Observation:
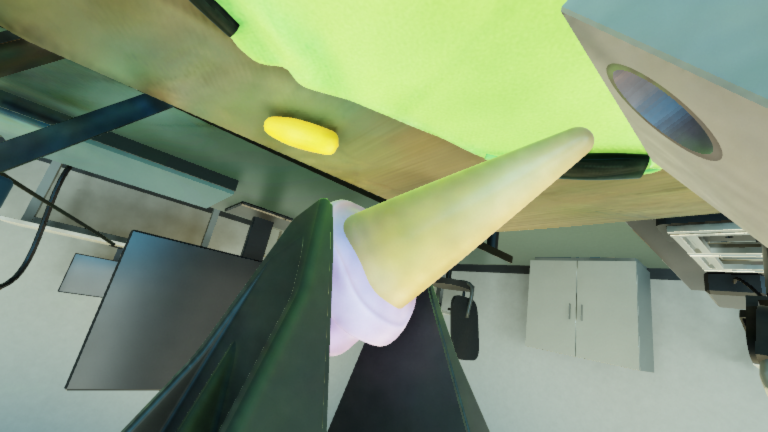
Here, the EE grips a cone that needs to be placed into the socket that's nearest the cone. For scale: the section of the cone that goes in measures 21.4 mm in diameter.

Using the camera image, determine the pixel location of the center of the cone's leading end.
[591, 133]

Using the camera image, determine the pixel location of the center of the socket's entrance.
[658, 111]

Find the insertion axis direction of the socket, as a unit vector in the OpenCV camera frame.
[0.63, -0.63, -0.45]

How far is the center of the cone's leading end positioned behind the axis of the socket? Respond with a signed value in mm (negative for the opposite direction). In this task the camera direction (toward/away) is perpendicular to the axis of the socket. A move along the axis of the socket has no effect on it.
-2.2

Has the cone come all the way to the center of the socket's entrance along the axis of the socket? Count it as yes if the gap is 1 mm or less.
no

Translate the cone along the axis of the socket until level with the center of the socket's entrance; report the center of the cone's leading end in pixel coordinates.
[641, 92]

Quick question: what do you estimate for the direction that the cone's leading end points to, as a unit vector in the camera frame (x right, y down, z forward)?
[0.77, -0.50, -0.40]

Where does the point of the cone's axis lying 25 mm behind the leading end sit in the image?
[481, 198]

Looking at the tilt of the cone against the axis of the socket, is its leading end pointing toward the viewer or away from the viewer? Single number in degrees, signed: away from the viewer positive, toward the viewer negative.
6

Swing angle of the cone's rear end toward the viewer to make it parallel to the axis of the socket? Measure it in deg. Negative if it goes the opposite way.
-6

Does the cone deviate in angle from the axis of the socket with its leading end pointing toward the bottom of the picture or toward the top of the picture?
down

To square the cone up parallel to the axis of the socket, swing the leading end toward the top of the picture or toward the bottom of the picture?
up
